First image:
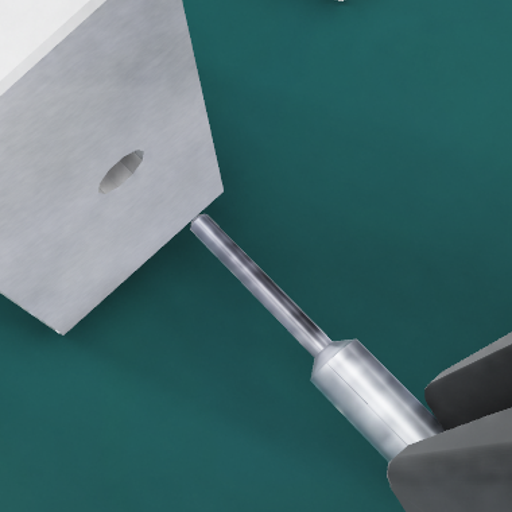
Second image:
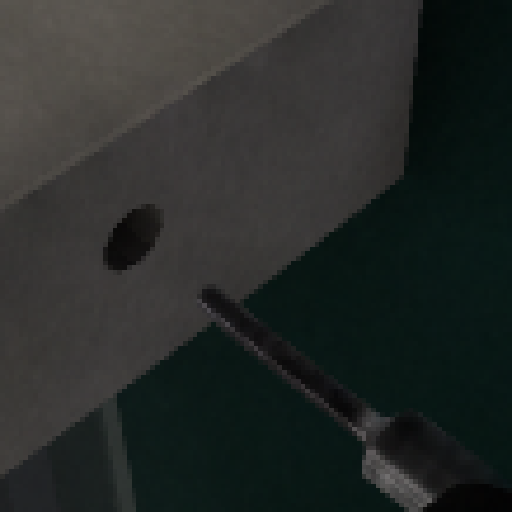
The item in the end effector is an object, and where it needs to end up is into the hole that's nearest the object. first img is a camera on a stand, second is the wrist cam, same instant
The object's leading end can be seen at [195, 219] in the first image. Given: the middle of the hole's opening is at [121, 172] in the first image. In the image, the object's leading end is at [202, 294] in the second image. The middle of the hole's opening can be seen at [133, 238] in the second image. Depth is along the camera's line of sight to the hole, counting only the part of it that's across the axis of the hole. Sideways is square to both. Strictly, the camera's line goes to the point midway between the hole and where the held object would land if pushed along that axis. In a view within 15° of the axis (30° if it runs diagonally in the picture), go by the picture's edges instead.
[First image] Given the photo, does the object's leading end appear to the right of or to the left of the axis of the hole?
Right
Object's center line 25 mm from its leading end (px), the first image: [380, 407]
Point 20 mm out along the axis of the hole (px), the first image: [254, 310]
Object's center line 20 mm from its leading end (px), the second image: [400, 450]
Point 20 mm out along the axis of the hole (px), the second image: [314, 380]
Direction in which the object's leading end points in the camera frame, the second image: [-0.69, -0.43, 0.58]
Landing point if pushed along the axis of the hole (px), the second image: [121, 228]
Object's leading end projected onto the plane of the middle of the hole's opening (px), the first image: [133, 155]
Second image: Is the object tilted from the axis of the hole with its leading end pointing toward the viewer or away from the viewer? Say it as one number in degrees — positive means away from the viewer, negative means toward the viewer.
0
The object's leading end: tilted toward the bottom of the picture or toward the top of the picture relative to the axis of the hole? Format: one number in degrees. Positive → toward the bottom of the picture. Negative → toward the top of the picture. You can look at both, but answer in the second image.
-1
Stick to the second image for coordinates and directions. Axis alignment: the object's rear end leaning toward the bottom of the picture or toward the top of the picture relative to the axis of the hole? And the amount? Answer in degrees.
Down, 1°
